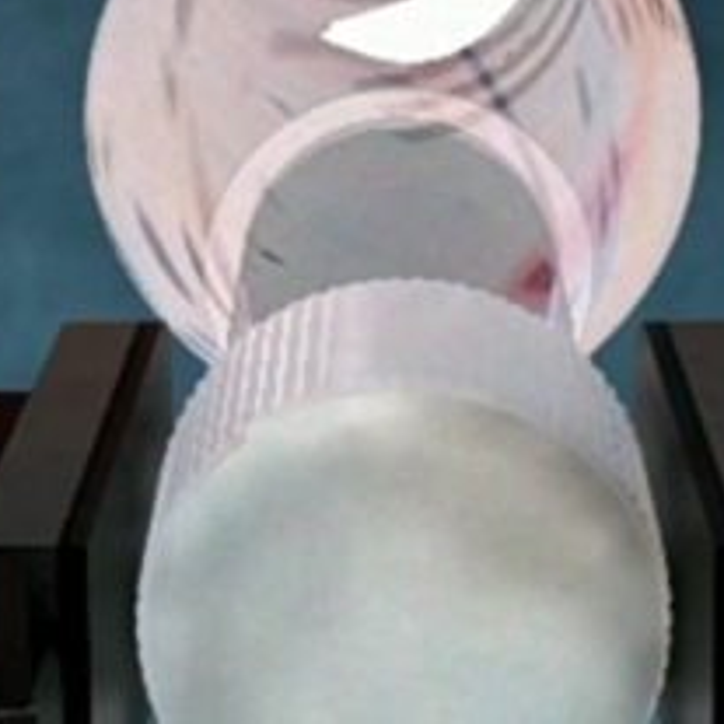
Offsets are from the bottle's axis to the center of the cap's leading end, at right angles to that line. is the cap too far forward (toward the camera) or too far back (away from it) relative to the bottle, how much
too far back, 4.2 mm
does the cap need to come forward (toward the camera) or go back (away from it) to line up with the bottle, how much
forward, 4.2 mm
